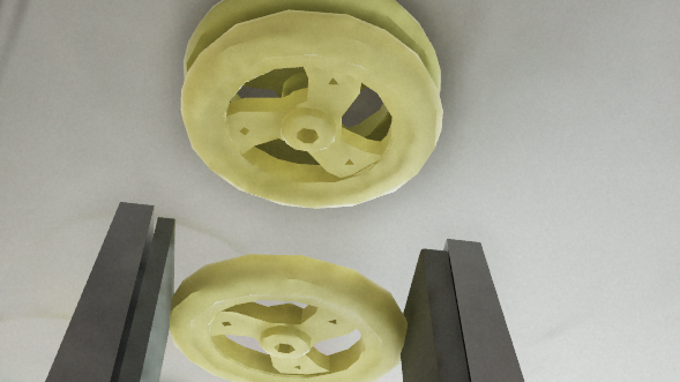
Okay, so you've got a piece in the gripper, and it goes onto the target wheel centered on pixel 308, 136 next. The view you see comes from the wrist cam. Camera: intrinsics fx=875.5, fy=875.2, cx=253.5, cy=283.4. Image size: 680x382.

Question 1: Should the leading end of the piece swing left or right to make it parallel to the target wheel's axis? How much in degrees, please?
0°

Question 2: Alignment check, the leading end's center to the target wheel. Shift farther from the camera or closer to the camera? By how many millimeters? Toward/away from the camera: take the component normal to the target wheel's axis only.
20.1 mm closer
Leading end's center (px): (288, 314)
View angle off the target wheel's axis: 48°
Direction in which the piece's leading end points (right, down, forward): [0.12, -0.84, 0.53]
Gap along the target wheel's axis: 12.4 mm
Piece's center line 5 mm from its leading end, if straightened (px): (284, 348)
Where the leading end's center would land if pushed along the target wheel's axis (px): (297, 235)
